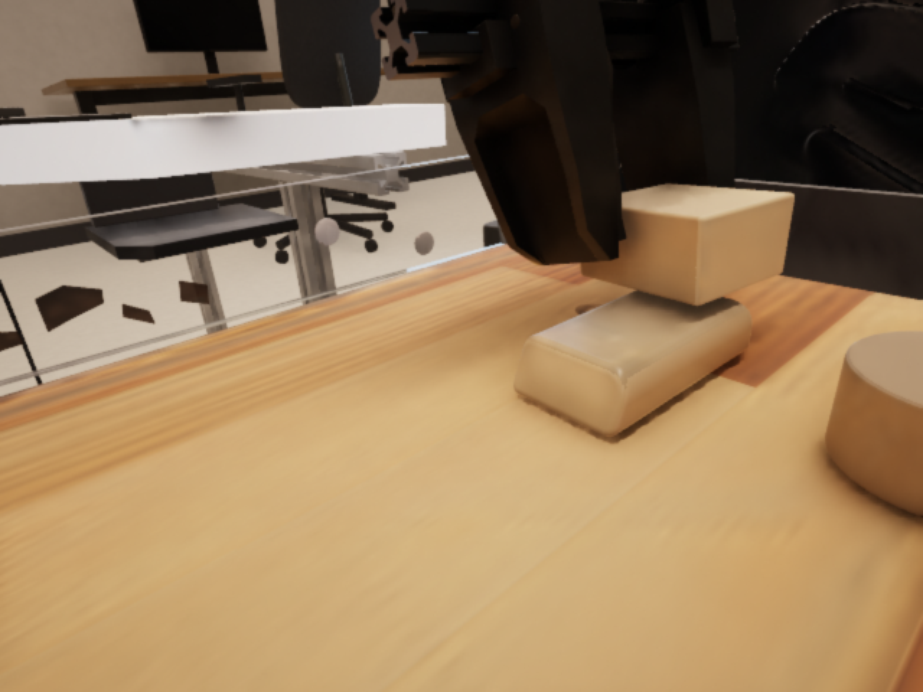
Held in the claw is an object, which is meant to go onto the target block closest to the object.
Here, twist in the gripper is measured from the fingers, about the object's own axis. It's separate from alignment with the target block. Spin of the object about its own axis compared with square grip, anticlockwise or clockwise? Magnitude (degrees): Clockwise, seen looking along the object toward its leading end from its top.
clockwise, 6°

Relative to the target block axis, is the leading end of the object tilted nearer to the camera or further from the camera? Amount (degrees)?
nearer, 1°

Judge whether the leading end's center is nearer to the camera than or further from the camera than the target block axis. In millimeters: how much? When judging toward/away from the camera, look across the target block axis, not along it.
further, 19.7 mm

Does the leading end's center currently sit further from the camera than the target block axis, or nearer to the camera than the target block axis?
further

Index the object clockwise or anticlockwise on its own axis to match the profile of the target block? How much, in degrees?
anticlockwise, 6°

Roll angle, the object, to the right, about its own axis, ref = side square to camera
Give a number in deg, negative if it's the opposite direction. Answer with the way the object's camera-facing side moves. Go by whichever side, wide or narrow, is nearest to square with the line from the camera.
-35

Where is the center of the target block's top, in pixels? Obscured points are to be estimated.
[640, 317]

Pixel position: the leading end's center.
[677, 275]

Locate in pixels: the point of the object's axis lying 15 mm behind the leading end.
[683, 202]

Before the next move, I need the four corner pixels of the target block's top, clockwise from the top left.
[523, 334], [653, 279], [749, 300], [623, 371]

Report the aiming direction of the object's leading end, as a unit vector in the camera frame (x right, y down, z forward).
[0.07, 0.92, 0.40]

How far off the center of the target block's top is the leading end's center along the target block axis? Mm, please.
2.1 mm

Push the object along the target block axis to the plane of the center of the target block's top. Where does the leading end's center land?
[676, 284]

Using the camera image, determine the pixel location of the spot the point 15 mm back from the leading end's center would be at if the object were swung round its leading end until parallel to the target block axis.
[684, 202]
